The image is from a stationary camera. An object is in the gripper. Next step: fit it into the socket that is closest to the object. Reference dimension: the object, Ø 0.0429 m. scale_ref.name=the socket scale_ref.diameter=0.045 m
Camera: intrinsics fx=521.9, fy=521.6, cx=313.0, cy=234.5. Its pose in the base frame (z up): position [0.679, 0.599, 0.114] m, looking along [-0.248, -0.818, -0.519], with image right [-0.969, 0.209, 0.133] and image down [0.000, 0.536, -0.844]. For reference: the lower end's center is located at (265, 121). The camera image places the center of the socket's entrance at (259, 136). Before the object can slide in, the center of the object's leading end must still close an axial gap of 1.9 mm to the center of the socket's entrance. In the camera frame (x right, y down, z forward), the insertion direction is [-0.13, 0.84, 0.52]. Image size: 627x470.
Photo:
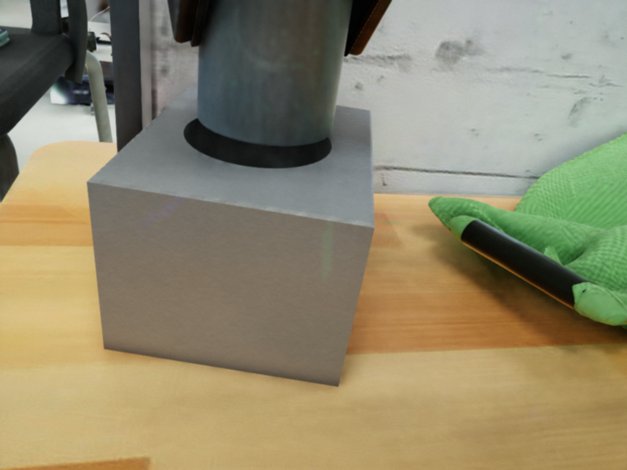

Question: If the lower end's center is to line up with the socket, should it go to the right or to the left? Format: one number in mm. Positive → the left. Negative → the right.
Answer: 1.6
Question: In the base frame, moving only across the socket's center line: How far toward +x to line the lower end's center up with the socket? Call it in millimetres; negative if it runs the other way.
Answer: 3.0
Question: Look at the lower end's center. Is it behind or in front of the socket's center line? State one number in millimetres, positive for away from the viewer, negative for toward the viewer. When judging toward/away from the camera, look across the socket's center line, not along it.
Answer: 9.1
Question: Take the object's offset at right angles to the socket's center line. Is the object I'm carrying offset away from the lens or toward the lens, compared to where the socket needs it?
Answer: It's offset away from the lens.
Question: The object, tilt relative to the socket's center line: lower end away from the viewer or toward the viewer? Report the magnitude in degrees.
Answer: Toward, 1.2°
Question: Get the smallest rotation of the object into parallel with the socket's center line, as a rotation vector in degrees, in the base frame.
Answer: [-1, 0, 0]
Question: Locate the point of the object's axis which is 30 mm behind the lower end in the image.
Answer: (274, 21)
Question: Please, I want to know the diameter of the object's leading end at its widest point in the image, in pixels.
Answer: 135 px
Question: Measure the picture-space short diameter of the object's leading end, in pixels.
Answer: 44 px
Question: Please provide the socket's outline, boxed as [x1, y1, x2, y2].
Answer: [183, 111, 331, 168]
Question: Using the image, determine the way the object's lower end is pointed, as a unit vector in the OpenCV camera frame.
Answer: [-0.13, 0.85, 0.50]
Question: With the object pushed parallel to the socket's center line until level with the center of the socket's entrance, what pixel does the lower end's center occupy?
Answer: (265, 126)
